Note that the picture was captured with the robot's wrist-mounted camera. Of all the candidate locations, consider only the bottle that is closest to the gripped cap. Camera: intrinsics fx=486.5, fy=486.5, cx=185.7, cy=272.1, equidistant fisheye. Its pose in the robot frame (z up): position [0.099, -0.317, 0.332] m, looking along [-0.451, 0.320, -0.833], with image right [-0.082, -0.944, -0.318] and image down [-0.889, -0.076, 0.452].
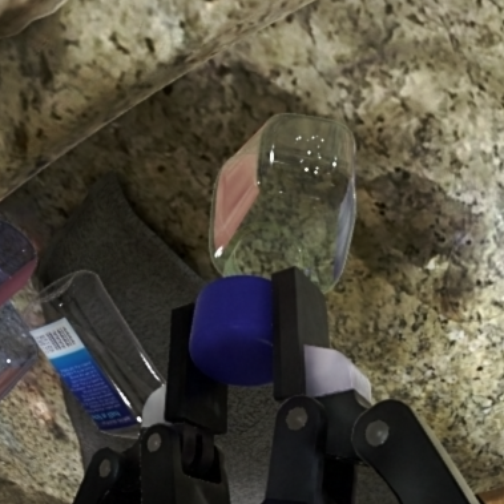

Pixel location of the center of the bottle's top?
[258, 280]
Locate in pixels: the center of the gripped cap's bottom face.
[247, 309]
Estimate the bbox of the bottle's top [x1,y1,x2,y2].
[223, 246, 295, 312]
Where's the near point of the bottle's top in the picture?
[271, 249]
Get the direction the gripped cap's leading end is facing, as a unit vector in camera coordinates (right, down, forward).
[0.17, -0.73, 0.66]
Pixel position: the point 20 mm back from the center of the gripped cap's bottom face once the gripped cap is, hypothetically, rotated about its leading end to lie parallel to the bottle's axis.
[231, 347]
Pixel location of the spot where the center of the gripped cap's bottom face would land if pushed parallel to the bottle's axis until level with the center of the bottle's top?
[261, 276]
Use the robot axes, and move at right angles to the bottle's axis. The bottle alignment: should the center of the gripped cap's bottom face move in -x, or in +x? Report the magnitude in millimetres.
-x, 1.7 mm
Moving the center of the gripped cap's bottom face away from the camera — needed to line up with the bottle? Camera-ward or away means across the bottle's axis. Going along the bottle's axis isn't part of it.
yes
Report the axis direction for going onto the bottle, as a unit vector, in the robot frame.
[0.00, 0.00, -1.00]
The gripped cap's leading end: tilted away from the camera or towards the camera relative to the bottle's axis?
towards
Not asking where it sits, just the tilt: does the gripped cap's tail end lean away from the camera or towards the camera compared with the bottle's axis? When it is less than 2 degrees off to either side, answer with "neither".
away
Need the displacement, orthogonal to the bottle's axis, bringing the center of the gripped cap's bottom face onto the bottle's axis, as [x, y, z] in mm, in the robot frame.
[-1.7, 0.8, 0.0]
